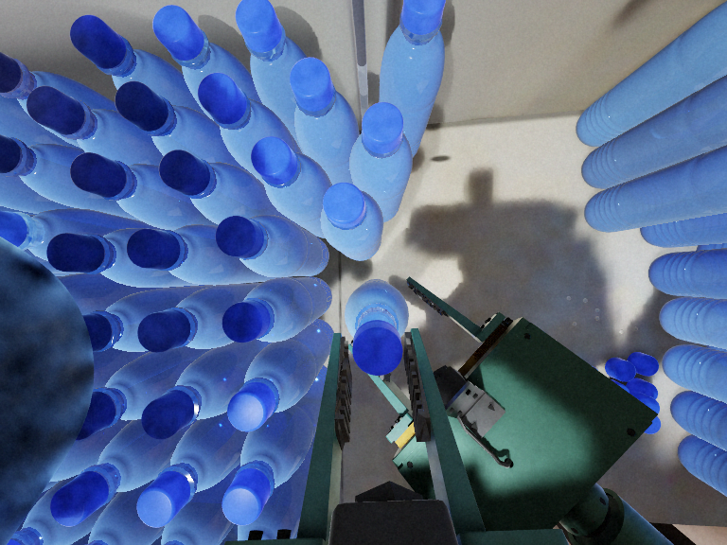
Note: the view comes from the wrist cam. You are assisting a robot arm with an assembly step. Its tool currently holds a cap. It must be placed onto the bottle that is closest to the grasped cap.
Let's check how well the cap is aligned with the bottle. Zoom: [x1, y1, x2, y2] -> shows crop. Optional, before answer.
[320, 290, 420, 390]
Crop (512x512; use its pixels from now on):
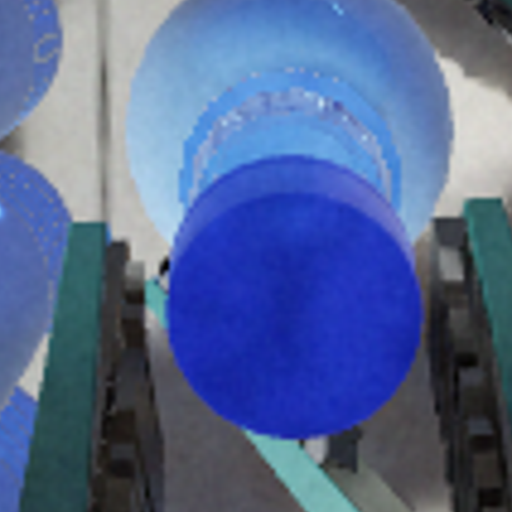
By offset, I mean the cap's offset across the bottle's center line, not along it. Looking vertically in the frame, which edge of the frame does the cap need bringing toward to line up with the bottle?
The top edge
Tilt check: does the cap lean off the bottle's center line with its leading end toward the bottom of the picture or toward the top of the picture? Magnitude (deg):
Up, 7°
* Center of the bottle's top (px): (290, 206)
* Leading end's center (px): (291, 273)
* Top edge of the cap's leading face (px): (291, 153)
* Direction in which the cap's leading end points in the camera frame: [0.03, -0.12, 0.99]
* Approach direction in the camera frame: [0.05, 0.00, 1.00]
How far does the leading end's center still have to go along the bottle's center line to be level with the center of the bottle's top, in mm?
Unclear from nearly end-on: roughly 3 to 21 mm. A look from the side would help.
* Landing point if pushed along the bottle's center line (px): (290, 248)
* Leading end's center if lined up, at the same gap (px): (291, 227)
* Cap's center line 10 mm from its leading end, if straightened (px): (291, 298)
